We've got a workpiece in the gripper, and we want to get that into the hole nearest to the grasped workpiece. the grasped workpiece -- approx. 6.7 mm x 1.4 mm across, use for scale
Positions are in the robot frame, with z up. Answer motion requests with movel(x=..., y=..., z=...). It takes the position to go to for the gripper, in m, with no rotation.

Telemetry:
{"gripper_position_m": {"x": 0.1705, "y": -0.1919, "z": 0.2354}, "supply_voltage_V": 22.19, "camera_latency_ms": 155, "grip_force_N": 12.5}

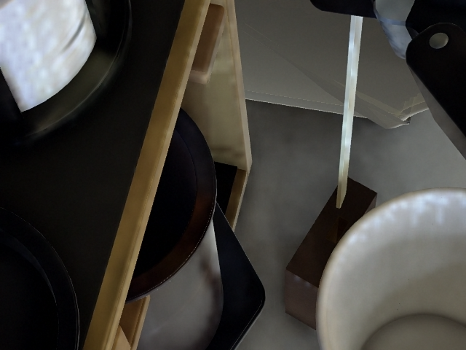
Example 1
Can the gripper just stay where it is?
movel(x=0.1705, y=-0.1919, z=0.2354)
